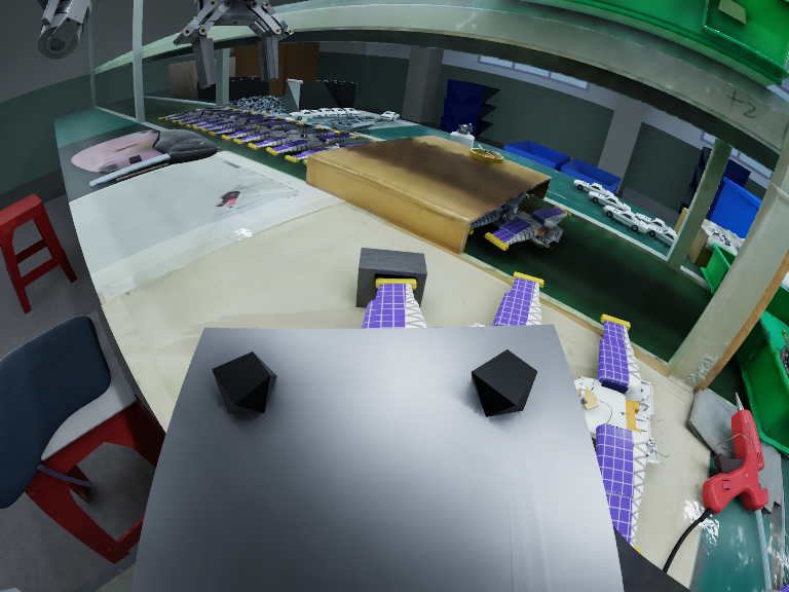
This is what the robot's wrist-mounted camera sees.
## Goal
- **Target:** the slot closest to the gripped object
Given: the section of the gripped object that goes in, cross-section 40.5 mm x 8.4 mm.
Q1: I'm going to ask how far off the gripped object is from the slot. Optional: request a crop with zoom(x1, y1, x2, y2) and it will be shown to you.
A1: zoom(320, 240, 450, 370)
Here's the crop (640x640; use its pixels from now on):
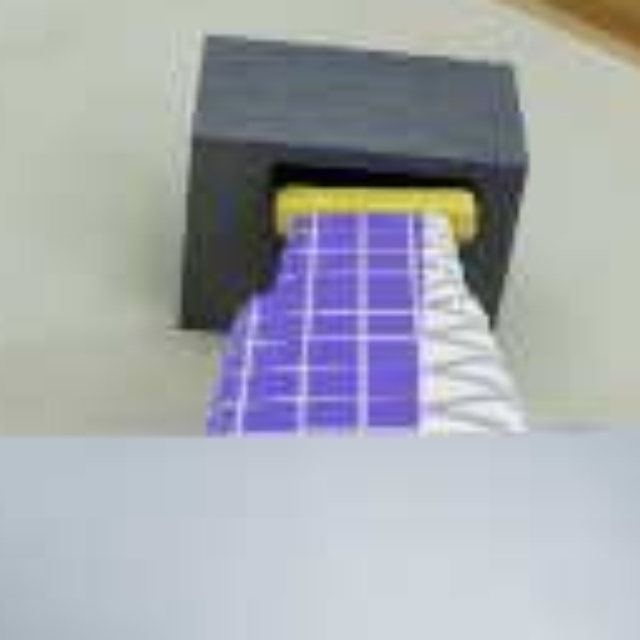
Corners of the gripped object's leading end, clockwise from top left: (278, 184), (473, 188), (471, 225), (278, 221)
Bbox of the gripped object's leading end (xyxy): [278, 184, 473, 225]
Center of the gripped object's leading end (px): (375, 204)
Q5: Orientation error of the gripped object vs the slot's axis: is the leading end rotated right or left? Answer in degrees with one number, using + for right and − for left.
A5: 0
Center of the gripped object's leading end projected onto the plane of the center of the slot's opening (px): (375, 196)
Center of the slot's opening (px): (372, 194)
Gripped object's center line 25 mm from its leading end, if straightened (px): (376, 279)
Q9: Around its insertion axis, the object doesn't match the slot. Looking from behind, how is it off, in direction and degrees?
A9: Counter-clockwise by 5°
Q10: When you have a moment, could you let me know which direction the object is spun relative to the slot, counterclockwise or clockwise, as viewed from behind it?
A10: Counterclockwise
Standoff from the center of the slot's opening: 2.9 mm
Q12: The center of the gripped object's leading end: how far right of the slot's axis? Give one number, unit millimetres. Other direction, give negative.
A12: 0.5
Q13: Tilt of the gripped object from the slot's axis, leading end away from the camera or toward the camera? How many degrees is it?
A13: Away, 13°
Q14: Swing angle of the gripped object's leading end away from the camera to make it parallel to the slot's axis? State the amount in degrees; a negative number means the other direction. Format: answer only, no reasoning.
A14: -13
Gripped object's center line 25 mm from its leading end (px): (376, 253)
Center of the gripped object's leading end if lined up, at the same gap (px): (372, 202)
